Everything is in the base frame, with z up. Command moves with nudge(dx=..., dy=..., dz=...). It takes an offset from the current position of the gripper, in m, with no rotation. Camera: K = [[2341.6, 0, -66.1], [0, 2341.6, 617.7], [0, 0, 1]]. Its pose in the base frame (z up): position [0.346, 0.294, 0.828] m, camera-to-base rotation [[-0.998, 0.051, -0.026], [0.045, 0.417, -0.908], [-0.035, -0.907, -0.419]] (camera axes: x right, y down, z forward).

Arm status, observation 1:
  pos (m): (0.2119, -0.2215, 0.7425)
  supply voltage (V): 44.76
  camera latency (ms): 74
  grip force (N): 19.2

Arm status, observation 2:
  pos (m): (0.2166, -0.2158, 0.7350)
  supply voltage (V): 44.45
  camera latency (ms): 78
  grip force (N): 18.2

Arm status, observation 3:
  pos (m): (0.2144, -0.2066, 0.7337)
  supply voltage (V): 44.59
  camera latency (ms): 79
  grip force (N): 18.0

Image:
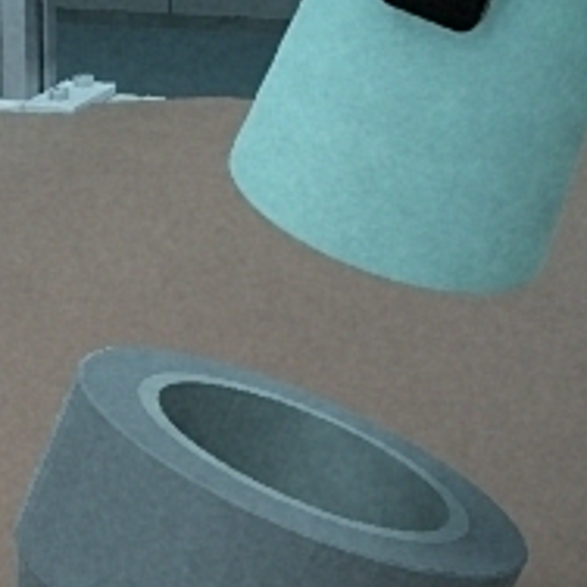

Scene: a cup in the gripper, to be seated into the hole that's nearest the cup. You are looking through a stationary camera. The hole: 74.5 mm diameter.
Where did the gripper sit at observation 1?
(0.2119, -0.2215, 0.7425)

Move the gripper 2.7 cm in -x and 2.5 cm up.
nudge(dx=-0.0270, dy=0.0000, dz=0.0250)
